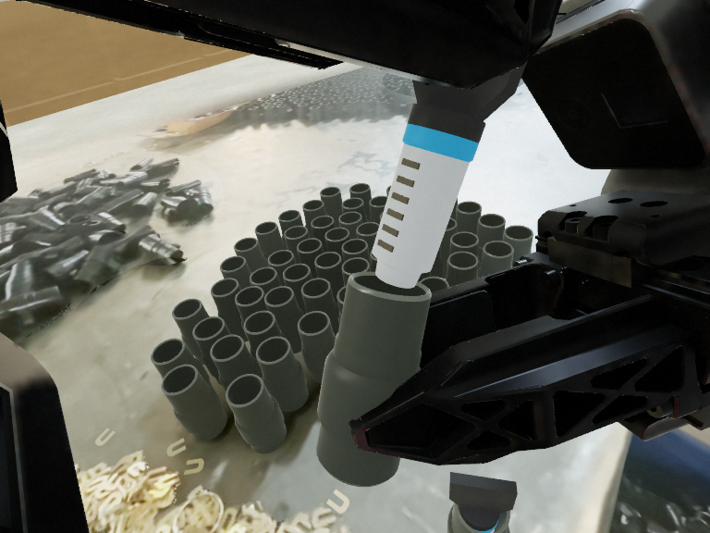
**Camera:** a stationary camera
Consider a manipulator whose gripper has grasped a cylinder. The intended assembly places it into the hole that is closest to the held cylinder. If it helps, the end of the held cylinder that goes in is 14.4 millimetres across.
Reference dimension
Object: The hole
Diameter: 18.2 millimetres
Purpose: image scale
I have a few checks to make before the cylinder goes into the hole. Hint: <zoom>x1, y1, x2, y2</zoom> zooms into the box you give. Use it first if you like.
<zoom>230, 30, 570, 370</zoom>
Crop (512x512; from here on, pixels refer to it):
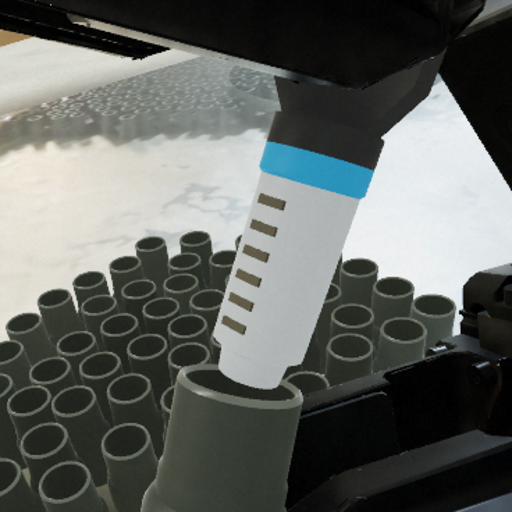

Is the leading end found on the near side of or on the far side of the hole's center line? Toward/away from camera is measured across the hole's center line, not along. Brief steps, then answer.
Leading end at [248, 374], hole at [240, 381]
Gap along the axis ≈ 2.0 mm
Pushed straight in, it lands at [246, 386]
Its miss has a component of 3.7 px to the near side
Scale that way ≈ 1.51 px/mm
Offset = 3.7 / 1.51 = 2.5 mm
So: Near side

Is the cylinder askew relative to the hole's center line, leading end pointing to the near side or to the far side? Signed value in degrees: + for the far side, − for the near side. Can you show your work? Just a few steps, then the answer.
If it were straight, the cylinder would be seen about 77° from end-on
It's seen about 71° from end-on
Its rear end leans 77 - 71 = 6° to the near side, so its leading end points to the far side
So: 6

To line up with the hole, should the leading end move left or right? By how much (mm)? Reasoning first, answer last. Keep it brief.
Leading end at [248, 374], hole at [240, 381]
Gap along the axis ≈ 2.0 mm
Pushed straight in, it lands at [246, 386]
Its miss has a component of 6.6 px right
Scale that way ≈ 6.19 px/mm
Offset = 6.6 / 6.19 = 1.1 mm
So: 1.1 mm left

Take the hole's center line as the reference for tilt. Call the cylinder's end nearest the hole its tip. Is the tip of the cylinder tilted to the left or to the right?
The tip is tilted to the left.

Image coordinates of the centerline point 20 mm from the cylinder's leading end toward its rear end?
[288, 253]

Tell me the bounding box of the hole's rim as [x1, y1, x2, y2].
[185, 365, 296, 399]

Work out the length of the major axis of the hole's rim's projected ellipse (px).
113

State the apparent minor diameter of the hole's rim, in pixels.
27

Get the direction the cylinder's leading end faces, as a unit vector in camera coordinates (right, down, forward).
[-0.26, 0.91, 0.33]

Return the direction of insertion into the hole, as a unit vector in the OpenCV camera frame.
[-0.16, 0.96, 0.22]

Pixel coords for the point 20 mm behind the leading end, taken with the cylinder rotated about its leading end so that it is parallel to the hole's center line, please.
[272, 248]

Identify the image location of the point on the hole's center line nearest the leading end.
[242, 370]
